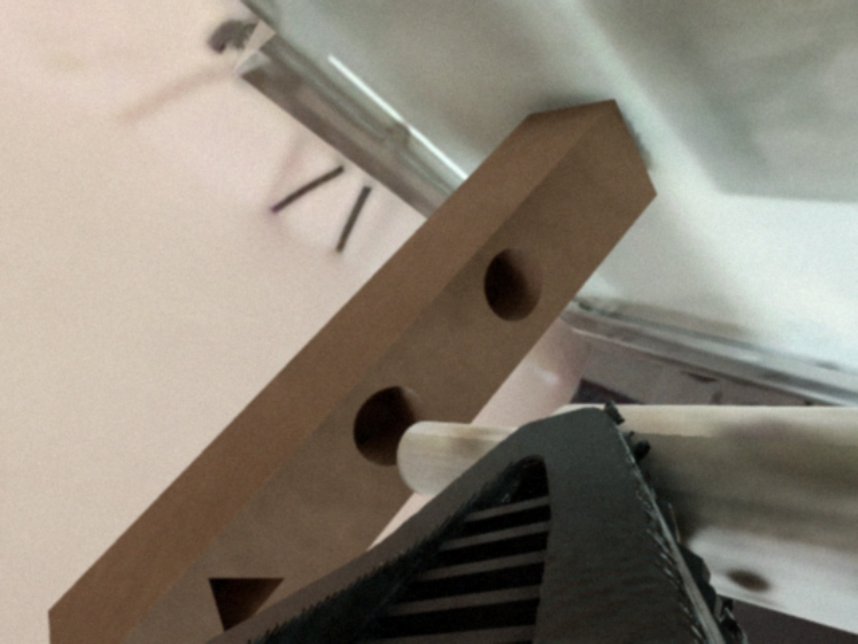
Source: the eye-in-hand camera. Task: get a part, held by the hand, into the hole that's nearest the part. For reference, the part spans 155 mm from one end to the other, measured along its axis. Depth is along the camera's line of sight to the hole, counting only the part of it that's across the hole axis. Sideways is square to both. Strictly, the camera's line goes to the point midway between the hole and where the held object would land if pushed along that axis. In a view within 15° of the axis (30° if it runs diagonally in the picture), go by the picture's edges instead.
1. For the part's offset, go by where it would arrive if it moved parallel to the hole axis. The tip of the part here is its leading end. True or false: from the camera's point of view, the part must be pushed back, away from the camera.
True
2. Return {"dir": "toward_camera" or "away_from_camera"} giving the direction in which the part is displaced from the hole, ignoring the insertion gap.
{"dir": "toward_camera"}
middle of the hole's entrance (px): (391, 426)
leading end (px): (426, 458)
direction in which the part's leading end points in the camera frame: [-0.59, 0.10, 0.80]
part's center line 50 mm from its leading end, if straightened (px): (598, 566)
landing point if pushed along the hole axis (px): (370, 423)
